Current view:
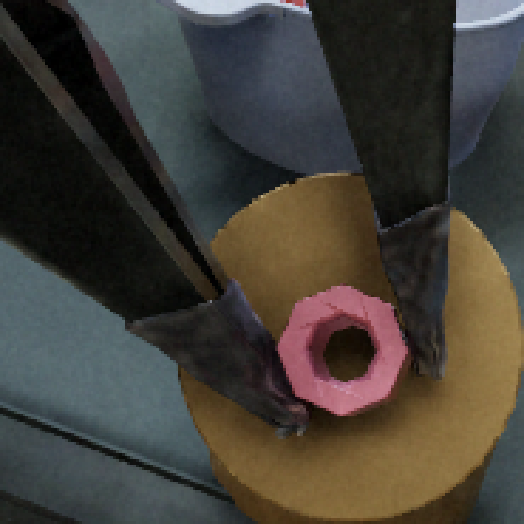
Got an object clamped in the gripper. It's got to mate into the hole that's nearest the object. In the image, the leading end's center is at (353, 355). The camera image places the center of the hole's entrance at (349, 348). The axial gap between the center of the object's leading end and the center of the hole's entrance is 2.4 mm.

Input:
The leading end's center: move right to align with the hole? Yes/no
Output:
No

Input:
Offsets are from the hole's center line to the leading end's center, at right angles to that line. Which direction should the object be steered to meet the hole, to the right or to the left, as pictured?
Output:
It should be steered to the left.

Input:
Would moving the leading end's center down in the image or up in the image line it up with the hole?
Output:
Up

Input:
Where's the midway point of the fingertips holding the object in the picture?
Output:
(367, 399)

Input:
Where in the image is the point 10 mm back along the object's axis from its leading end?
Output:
(344, 351)

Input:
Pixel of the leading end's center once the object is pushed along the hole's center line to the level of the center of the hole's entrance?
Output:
(355, 356)

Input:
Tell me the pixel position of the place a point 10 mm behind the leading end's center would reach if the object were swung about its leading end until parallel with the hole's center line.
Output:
(344, 351)
